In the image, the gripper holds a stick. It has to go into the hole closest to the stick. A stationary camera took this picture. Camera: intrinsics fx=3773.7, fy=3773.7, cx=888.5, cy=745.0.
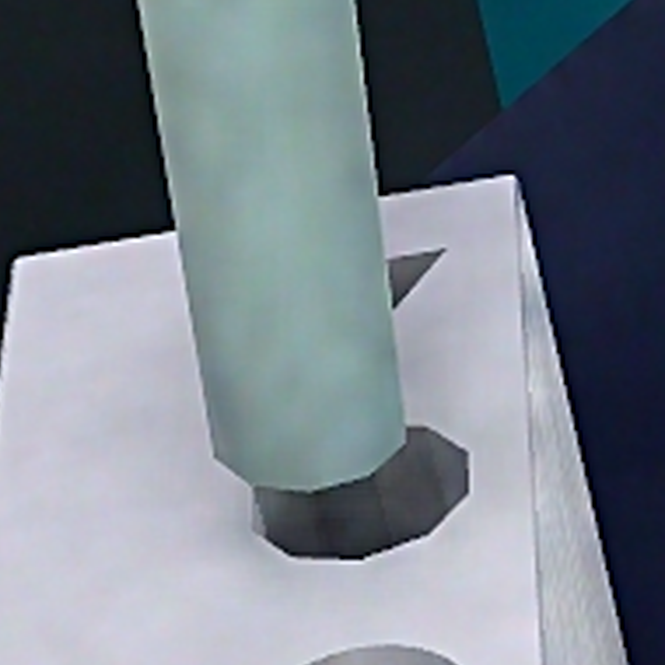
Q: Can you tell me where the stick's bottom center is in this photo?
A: [310, 432]

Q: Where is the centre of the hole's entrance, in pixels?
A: [360, 490]

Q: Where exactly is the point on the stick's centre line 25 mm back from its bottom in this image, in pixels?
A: [262, 100]

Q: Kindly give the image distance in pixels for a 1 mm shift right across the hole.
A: 15.0

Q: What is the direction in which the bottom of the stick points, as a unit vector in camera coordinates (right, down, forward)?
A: [0.02, 0.76, 0.65]

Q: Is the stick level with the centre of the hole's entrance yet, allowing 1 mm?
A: no

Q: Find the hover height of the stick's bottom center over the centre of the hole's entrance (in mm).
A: 6.7 mm

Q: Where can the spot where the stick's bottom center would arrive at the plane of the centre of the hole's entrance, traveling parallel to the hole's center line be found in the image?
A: [332, 512]

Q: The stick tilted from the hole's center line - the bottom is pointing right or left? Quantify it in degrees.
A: left, 6°

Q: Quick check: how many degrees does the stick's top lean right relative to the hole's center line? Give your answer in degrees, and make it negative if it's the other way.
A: 6

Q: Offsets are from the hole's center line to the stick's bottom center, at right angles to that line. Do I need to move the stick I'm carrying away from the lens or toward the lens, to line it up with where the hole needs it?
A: I need to move it away from the lens.

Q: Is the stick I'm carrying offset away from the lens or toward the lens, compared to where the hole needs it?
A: It's offset toward the lens.

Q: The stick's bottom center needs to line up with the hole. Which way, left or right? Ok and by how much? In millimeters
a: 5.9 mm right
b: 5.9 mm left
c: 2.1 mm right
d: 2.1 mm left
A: c

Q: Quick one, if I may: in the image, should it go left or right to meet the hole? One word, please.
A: right
